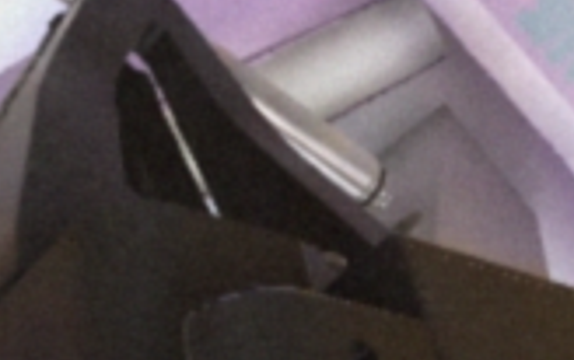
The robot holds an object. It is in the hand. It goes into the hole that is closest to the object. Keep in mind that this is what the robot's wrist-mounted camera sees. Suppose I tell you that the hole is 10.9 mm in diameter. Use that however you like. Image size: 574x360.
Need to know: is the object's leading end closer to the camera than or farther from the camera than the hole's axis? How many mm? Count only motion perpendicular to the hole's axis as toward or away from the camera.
Can't tell exactly from this view: probably between 6.0 mm closer and 5.0 mm farther. I'd look again from closer, or from another side.
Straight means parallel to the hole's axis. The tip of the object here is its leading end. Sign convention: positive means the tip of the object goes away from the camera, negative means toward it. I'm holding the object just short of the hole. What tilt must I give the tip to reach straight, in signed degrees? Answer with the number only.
-14.6
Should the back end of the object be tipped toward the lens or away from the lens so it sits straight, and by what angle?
Away from the lens, 14.6°
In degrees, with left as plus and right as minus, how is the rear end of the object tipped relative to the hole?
+14.8°
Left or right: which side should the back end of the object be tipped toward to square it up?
Right
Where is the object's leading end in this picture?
[389, 200]
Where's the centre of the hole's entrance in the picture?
[399, 231]
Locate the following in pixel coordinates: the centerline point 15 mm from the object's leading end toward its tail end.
[327, 156]
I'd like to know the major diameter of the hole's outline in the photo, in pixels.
60
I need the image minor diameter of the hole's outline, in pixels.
15
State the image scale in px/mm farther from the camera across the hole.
1.4
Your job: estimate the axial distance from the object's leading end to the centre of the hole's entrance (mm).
5.3
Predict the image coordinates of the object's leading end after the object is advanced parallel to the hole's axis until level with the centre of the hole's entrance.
[407, 223]
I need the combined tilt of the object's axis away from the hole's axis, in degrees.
20.7
